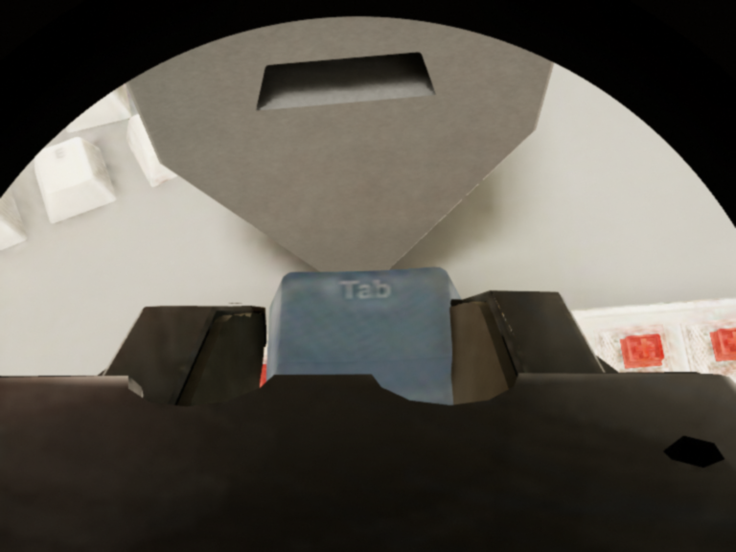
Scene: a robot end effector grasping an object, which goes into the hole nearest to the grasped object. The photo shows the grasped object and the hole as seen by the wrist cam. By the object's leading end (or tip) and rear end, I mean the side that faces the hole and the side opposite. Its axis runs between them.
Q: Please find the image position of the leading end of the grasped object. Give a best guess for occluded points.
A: (365, 282)

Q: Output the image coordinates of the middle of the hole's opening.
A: (344, 81)

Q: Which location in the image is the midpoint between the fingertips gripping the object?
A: (365, 321)

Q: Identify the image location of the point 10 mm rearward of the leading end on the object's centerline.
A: (367, 343)

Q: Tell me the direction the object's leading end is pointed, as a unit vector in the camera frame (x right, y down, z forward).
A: [-0.03, -0.82, 0.57]

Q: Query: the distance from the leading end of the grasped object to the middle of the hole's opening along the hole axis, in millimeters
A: 36.5 mm

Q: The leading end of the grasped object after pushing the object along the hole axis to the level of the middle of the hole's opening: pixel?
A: (343, 72)

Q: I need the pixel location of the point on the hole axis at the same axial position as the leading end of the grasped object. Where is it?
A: (366, 288)

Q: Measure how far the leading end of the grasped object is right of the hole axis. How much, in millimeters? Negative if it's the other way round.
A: -0.1

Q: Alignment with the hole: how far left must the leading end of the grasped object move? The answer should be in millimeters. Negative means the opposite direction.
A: -0.1

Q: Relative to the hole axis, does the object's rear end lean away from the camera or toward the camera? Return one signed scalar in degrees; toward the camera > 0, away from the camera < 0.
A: 10

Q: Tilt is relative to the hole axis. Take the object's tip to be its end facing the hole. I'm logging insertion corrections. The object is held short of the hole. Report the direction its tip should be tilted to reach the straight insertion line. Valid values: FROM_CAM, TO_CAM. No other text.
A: TO_CAM

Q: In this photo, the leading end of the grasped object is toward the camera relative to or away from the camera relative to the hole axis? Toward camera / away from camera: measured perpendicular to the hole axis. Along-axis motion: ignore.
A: Toward

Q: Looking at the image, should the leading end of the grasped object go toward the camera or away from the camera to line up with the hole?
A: Away

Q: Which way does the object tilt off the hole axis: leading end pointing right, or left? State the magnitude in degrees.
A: Right, 3 deg

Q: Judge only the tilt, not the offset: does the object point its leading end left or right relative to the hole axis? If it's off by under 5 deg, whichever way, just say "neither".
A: neither

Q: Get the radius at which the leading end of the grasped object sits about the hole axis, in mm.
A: 2.2 mm
